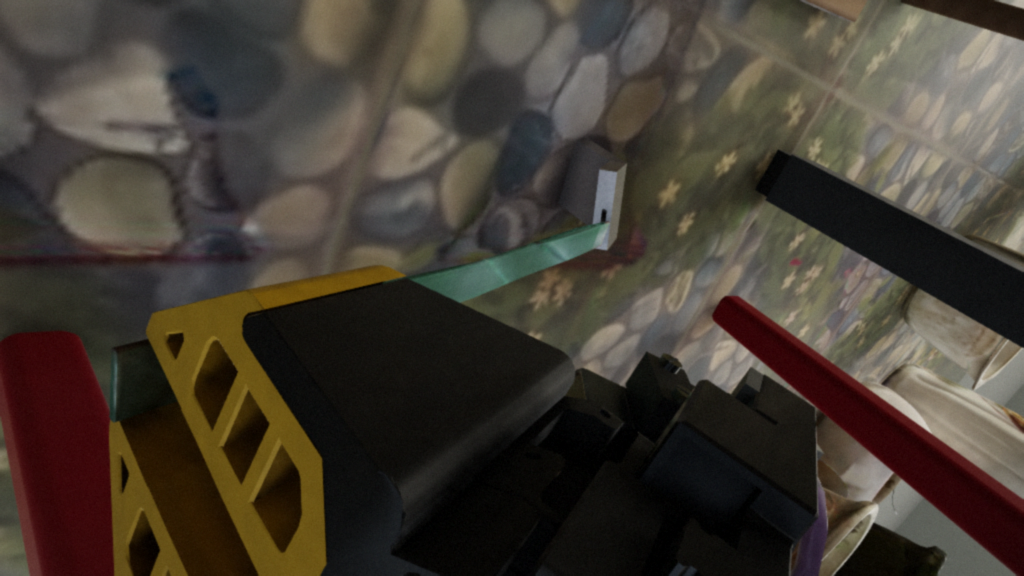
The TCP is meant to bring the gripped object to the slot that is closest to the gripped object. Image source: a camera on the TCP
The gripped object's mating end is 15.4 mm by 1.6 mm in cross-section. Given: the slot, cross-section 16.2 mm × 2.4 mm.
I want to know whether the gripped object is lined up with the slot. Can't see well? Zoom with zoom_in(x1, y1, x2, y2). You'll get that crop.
zoom_in(550, 200, 650, 300)
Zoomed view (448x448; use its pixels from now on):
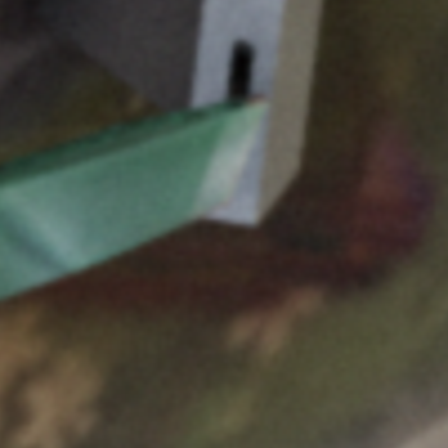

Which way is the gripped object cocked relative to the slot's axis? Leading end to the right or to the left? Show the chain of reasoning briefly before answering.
Leading end at [244, 150]
50 mm back along its center line: [118, 190]
If it were straight, that would be at [151, 256]
The difference has a component of 37.0 px to the left
At about 8.95 px/mm, that's 37.0 / 8.95 = 4.1 mm
Its tail end leans asin(4.1 / 50) = 5° that way, so its leading end points to the right
Answer: Right

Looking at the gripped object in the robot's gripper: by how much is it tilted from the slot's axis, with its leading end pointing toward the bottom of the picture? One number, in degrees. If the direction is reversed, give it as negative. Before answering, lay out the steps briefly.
Leading end at [244, 150]
50 mm back along its center line: [118, 190]
If it were straight, that would be at [151, 256]
The difference has a component of 61.6 px toward the top of the picture
At about 8.81 px/mm, that's 61.6 / 8.81 = 7.0 mm
Its tail end leans asin(7.0 / 50) = 8° that way, so its leading end points toward the bottom of the picture
Answer: 8

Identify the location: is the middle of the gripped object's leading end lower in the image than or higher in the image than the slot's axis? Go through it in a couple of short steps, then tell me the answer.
Leading end at [244, 150], slot at [234, 115]
Gap along the axis ≈ 1.3 mm
Pushed straight in, it lands at [246, 147]
Its miss has a component of 31.7 px toward the bottom of the picture
Scale that way ≈ 7.83 px/mm
Offset = 31.7 / 7.83 = 4.0 mm
Answer: Lower

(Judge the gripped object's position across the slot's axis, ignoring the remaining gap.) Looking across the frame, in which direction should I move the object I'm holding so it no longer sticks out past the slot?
To the left.

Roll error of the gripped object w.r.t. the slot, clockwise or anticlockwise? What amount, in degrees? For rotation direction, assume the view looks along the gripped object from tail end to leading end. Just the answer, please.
Clockwise, 12°
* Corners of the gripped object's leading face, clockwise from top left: [259, 91], [271, 96], [228, 208], [217, 203]
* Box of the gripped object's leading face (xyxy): [217, 91, 271, 208]
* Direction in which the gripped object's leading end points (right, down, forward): [0.40, -0.16, 0.90]
